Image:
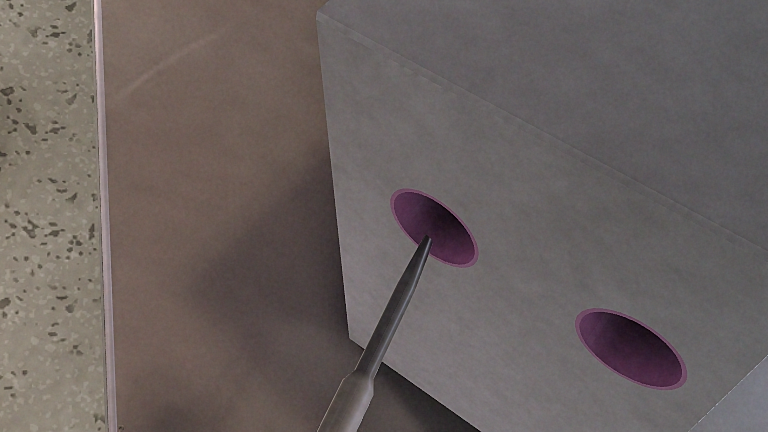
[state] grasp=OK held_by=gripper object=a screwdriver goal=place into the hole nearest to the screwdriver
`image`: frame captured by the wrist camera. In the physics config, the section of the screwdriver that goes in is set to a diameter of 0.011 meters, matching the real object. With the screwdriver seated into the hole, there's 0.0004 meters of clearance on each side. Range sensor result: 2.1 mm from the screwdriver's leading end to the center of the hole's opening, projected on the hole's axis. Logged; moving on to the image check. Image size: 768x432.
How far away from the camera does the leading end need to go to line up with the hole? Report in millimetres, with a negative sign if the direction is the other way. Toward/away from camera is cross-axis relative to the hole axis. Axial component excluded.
+1.6
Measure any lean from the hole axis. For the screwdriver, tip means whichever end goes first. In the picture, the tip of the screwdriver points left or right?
left
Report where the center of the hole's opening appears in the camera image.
x=433, y=229
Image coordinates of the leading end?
x=429, y=238
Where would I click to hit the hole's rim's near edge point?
x=448, y=210
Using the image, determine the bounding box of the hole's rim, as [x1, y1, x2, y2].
[393, 192, 474, 264]
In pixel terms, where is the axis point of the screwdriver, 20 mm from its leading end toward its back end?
x=355, y=391
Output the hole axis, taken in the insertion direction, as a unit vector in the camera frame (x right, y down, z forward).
[0.60, -0.67, 0.44]
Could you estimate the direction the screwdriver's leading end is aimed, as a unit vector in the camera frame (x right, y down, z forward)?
[0.41, -0.78, 0.47]
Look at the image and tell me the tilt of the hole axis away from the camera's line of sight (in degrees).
62.4°
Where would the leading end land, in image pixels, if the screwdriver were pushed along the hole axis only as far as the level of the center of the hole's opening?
x=439, y=226
